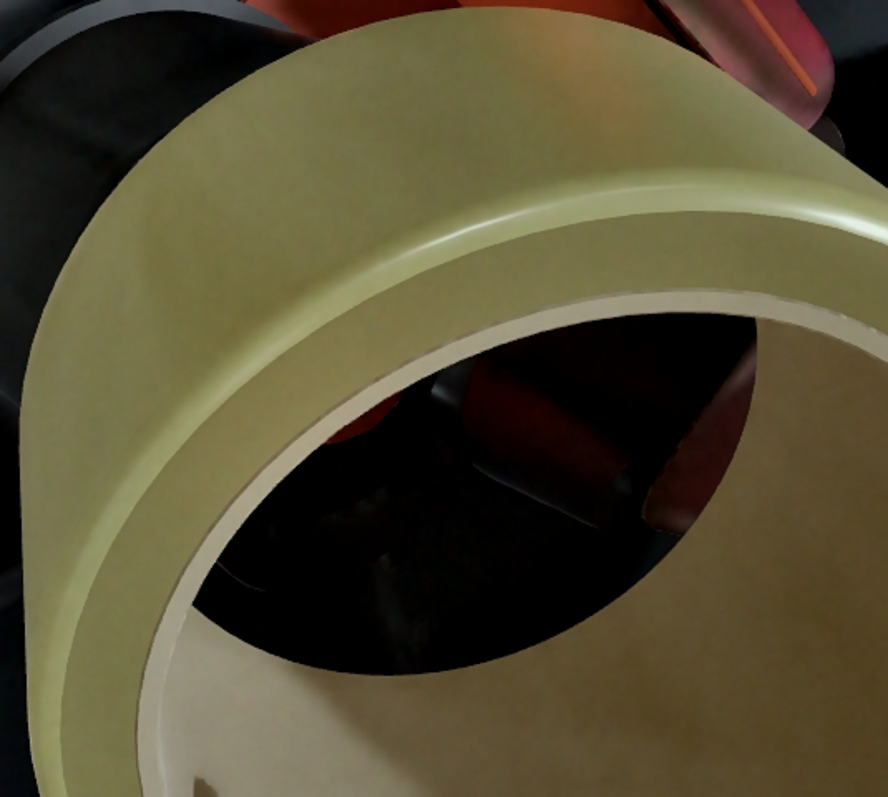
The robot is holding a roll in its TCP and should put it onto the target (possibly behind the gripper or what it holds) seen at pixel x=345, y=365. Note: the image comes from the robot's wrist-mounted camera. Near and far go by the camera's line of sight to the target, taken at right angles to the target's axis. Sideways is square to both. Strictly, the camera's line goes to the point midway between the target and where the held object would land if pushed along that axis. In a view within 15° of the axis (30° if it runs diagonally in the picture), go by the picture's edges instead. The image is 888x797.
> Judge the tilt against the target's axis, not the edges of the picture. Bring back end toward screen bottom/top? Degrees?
Toward screen top, 19°
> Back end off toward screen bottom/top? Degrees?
Toward screen bottom, 19°
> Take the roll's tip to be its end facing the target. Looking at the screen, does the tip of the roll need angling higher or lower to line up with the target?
Lower
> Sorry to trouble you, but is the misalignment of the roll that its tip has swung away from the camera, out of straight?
Yes
